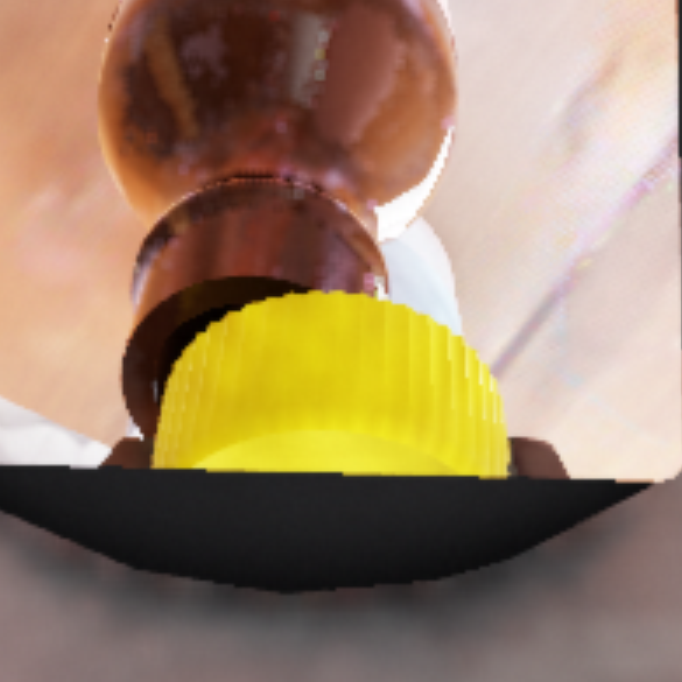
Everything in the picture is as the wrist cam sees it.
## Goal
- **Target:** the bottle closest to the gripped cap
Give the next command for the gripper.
Swing the gripped cap's back end 5.8° toward the viewer, pivoting on its leading end. Shift the gripped cap 8 mm to the left. Then guide it straight on.
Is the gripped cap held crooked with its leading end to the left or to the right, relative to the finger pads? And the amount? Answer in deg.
right, 0.1°
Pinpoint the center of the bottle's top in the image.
(252, 385)
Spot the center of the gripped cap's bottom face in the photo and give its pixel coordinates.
(332, 419)
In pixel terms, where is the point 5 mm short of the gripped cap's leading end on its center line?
(331, 464)
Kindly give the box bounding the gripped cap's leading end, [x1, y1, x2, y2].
[163, 290, 504, 532]
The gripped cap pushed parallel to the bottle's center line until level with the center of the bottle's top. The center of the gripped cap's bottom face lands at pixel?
(332, 386)
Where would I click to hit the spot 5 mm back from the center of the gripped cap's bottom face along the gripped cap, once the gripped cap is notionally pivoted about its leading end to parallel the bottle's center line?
(332, 460)
